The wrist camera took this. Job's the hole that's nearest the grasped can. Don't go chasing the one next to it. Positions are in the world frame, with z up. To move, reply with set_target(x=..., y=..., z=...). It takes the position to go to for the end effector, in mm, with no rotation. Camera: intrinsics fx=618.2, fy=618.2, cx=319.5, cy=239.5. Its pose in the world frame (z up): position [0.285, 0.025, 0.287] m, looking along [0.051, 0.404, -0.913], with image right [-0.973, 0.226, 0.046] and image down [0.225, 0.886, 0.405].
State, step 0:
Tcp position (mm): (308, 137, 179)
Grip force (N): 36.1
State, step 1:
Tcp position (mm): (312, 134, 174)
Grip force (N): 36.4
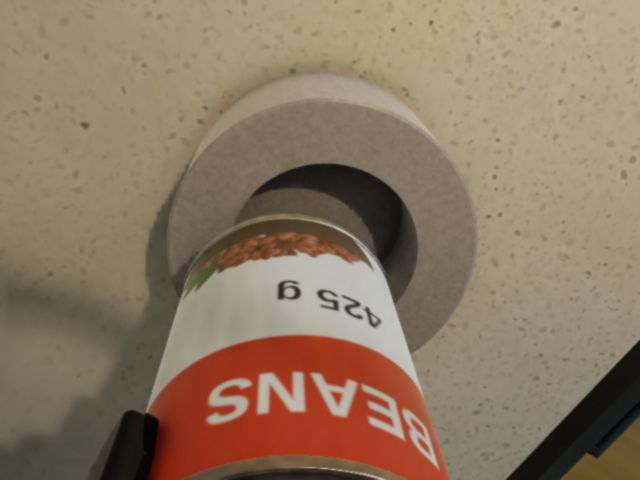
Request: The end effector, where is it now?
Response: (312, 134, 174)
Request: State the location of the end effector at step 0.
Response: (308, 137, 179)
